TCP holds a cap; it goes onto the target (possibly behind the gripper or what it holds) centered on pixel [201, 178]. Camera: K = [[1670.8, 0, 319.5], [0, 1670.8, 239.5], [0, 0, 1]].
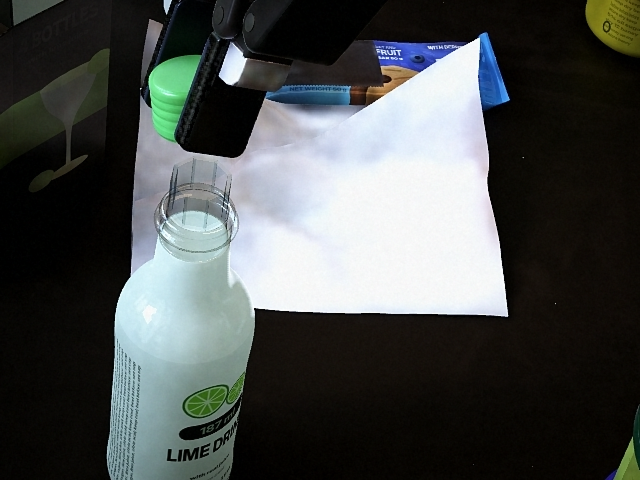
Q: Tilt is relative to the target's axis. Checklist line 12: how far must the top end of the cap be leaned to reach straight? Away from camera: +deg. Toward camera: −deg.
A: -11°

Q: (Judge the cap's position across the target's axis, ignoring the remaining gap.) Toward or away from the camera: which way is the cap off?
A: Toward the camera

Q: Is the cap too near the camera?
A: Yes

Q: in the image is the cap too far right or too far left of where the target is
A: too far left

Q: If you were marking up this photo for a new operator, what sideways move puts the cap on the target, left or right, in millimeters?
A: Right, 3.9 mm

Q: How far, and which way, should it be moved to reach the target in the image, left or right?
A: 3.9 mm right

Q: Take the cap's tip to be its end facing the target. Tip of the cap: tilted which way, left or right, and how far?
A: 10° to the right

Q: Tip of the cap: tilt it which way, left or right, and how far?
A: 10° to the left
